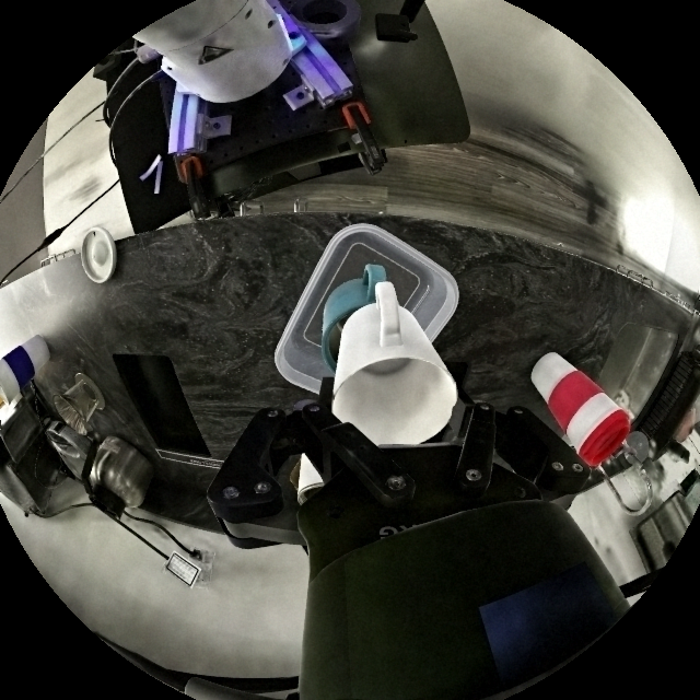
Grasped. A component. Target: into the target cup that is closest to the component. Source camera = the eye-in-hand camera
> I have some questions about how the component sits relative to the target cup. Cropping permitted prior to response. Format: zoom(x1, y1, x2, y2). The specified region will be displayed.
zoom(280, 210, 480, 410)
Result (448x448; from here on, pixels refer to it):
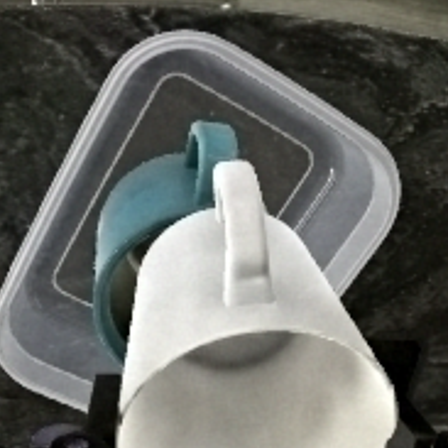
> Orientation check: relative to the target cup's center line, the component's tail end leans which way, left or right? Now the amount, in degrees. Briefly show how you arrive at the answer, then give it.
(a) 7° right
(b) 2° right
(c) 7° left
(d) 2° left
Leading end at (226, 290)
50 mm back along its center line: (244, 372)
If it were straight, that would be at (249, 371)
The difference has a component of 5.3 px left
At about 3.42 px/mm, that's 5.3 / 3.42 = 1.5 mm
Its tail end leans asin(1.5 / 50) = 2° that way, so its leading end points right
So: d
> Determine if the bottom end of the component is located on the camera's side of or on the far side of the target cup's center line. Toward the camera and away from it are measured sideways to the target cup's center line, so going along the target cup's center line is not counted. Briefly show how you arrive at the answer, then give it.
Leading end at (226, 290), target cup at (197, 310)
Gap along the axis ≈ 10.3 mm
Pushed straight in, it lands at (223, 277)
Its miss has a component of 27.1 px towards the camera
Scale that way ≈ 2.27 px/mm
Offset = 27.1 / 2.27 = 11.9 mm
So: Camera's side
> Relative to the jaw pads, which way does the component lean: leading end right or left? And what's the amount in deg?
0°
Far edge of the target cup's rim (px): (215, 384)
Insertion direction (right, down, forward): [-0.03, -0.51, 0.86]
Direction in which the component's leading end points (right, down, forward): [0.00, -0.51, 0.86]
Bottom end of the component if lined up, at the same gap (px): (200, 324)
